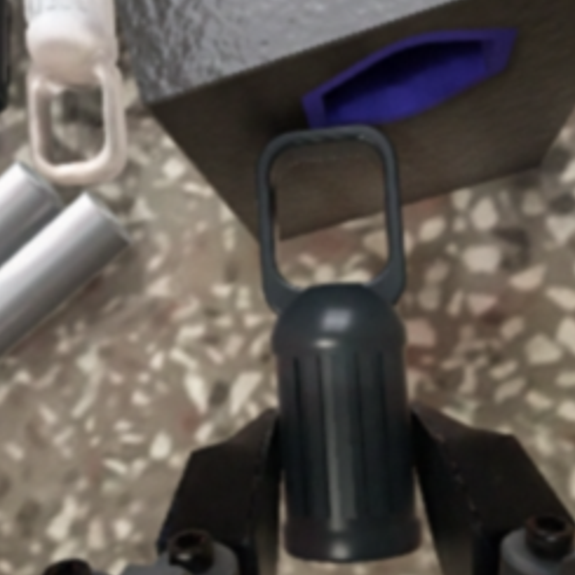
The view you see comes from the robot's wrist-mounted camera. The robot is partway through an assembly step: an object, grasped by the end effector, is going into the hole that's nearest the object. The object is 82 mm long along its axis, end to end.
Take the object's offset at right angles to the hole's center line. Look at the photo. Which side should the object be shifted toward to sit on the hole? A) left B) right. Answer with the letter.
B
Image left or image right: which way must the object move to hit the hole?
Image right
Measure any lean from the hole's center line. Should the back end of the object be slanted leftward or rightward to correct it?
It should be slanted rightward.
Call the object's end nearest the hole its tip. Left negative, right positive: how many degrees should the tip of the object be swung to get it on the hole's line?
-10.1°
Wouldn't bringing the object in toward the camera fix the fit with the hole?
Yes
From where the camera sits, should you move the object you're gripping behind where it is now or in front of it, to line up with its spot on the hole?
In front
